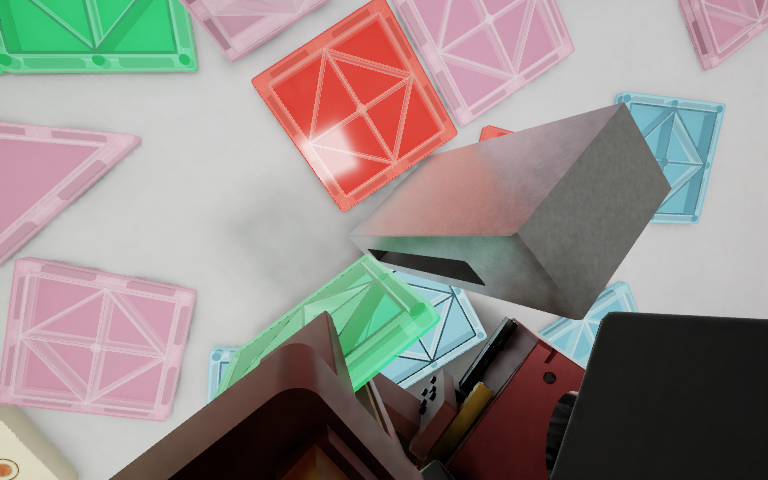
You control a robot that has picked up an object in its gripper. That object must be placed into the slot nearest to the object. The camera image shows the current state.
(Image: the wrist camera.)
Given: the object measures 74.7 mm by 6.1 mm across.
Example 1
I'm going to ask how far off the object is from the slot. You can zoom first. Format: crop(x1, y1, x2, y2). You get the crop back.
crop(270, 150, 580, 460)
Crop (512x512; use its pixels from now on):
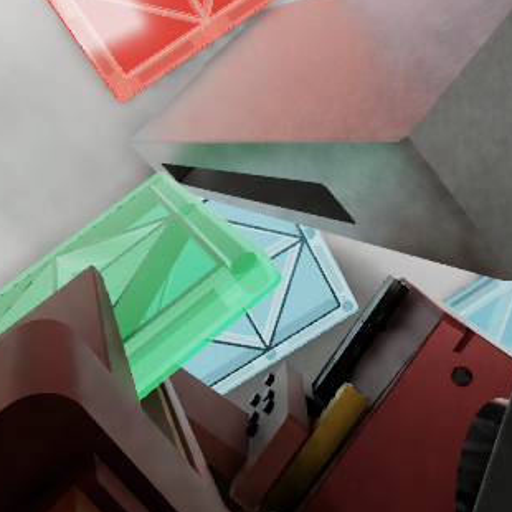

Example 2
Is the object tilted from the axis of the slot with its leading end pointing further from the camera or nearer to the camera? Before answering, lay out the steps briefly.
If it were straight, the object would be seen about 80° from end-on
It's seen about 84° from end-on
Its rear end leans 84 - 80 = 4° further from the camera, so its leading end points nearer to the camera
Answer: Nearer

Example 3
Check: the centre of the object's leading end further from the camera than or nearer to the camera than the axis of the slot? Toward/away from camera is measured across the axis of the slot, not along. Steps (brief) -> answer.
Leading end at (204, 207), slot at (225, 183)
Gap along the axis ≈ 5.8 mm
Pushed straight in, it lands at (221, 188)
Its miss has a component of 6.4 px further from the camera
Scale that way ≈ 1.08 px/mm
Offset = 6.4 / 1.08 = 5.9 mm
Answer: Further

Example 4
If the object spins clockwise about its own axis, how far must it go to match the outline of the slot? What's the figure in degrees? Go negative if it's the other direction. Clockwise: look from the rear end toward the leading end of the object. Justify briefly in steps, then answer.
Across its leading end, its midline runs from (197, 197) to (211, 217)
Matched to the slot, that would run from (196, 196) to (211, 218)
So it's rolled about 2° clockwise
Answer: -2

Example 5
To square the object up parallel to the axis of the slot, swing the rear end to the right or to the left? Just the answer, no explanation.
Right
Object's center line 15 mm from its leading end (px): (149, 249)
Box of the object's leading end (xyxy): [161, 169, 286, 279]
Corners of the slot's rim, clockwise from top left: (159, 162), (323, 183), (358, 225), (179, 183)
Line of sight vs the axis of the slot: 76°
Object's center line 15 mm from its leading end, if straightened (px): (157, 258)
